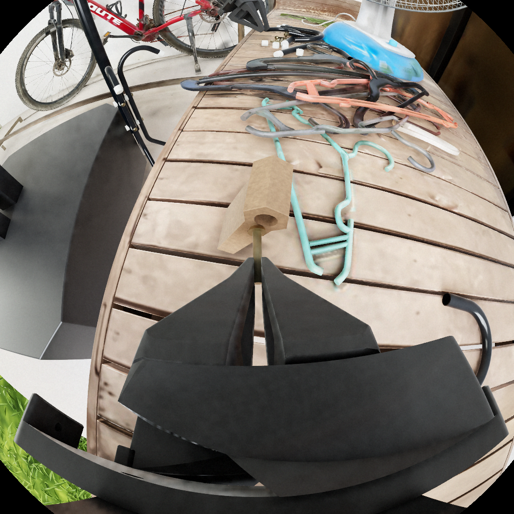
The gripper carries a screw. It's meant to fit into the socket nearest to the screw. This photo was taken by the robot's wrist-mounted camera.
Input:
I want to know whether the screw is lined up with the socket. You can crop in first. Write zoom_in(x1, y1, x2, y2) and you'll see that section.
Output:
zoom_in(200, 190, 320, 310)
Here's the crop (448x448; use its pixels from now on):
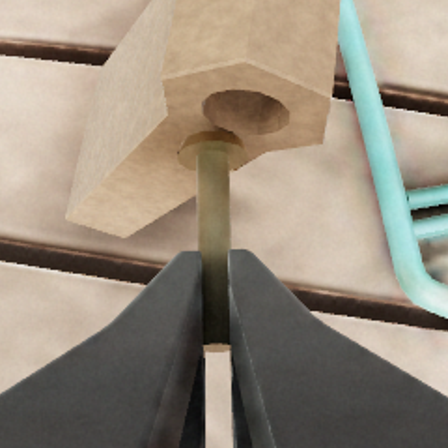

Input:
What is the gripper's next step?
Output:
Swing the screw's rear end 9° to the left, pivoting on its leading end. Shift the screw 4.1 mm to the right and 8.1 mm nearer to the camera. Then push it straight in.

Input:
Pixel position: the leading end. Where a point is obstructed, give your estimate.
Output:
[212, 139]

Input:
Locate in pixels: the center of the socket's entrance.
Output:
[245, 113]

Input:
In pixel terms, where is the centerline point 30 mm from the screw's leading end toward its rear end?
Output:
[216, 341]

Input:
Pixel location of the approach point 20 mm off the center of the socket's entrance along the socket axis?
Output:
[225, 249]

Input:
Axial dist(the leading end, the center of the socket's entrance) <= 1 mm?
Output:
yes

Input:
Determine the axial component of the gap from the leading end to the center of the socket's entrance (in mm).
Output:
0.7 mm

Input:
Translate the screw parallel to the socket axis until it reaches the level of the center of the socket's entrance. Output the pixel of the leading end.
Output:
[212, 135]

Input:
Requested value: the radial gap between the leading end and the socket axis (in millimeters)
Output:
9.1 mm
